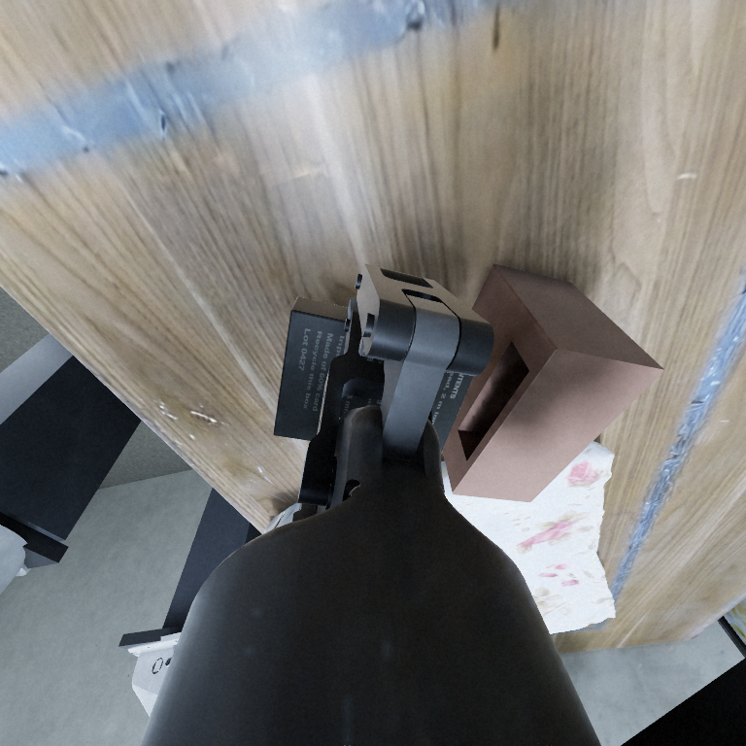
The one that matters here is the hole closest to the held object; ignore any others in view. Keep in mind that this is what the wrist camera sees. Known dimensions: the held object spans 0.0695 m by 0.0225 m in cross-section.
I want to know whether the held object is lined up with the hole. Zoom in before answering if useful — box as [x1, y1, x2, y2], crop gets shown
[130, 150, 520, 540]
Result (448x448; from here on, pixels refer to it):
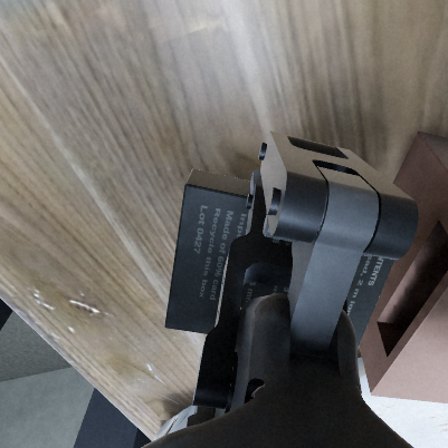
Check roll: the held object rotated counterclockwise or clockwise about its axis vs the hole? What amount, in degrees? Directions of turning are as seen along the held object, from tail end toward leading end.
counterclockwise, 12°
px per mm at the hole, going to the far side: 1.1
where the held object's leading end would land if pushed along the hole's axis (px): (409, 292)
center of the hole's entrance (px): (411, 293)
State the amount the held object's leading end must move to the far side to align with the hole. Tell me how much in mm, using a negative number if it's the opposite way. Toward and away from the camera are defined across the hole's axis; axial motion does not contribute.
-2.0
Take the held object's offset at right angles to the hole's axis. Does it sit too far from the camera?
Yes.
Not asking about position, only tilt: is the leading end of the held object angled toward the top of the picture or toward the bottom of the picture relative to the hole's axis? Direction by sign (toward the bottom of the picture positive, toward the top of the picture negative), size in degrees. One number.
1
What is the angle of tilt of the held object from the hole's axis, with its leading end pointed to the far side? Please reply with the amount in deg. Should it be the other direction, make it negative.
-1
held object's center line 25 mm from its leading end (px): (322, 277)
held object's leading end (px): (372, 286)
